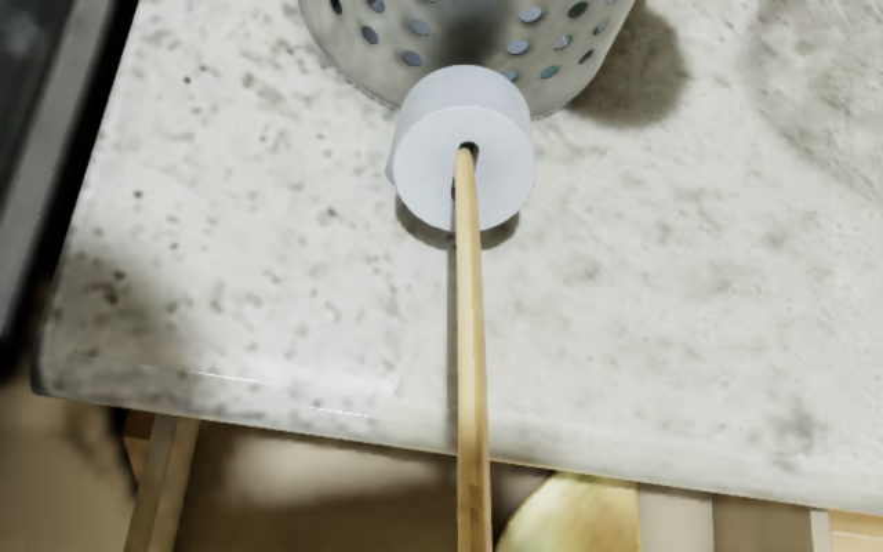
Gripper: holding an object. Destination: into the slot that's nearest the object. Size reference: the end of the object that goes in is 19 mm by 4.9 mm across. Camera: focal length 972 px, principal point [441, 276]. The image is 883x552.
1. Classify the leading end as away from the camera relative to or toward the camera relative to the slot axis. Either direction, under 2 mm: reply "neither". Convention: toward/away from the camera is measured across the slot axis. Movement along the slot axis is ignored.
Toward

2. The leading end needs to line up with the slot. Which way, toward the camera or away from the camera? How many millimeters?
2.5 mm away
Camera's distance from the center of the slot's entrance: 27.6 cm
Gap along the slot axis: 2.9 mm
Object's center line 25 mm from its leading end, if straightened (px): [466, 216]
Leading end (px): [466, 169]
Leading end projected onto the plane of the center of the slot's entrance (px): [466, 164]

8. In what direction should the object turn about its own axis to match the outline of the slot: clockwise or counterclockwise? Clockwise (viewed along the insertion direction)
Clockwise
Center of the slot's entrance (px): [464, 172]
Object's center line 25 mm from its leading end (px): [465, 217]

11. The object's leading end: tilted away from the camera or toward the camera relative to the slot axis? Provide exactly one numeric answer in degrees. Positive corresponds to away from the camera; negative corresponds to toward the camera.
0

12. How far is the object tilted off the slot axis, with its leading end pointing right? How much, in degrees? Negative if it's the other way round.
0

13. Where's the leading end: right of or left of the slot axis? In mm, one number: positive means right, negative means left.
0.5
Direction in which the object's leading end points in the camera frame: [0.02, -0.58, 0.82]
